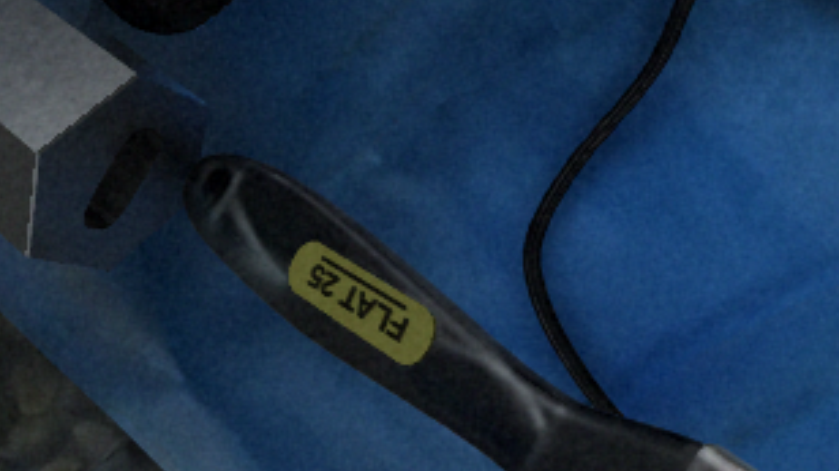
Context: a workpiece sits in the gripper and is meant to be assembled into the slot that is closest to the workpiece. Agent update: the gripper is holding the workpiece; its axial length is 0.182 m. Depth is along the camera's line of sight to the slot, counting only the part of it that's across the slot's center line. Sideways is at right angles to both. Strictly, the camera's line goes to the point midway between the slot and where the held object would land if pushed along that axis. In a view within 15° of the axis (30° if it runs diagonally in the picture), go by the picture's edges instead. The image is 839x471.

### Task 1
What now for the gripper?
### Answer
Tilt the workpiece's rear end 14.9° away from the camera, pivoting on its leading end. Shift the workpiece 9 mm down in the image and 14 mm toward the camera. Then push it straight in.
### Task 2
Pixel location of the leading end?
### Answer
[195, 174]
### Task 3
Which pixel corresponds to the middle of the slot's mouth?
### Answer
[123, 179]
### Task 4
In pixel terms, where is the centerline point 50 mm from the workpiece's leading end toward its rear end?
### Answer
[350, 292]
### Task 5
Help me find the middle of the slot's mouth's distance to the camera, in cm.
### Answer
20.3 cm
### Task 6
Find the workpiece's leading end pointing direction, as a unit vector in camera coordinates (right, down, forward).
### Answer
[-0.64, -0.38, 0.67]
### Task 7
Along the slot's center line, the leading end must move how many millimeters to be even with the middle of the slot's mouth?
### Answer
1 mm
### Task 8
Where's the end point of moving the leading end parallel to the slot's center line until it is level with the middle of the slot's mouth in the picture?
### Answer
[190, 171]
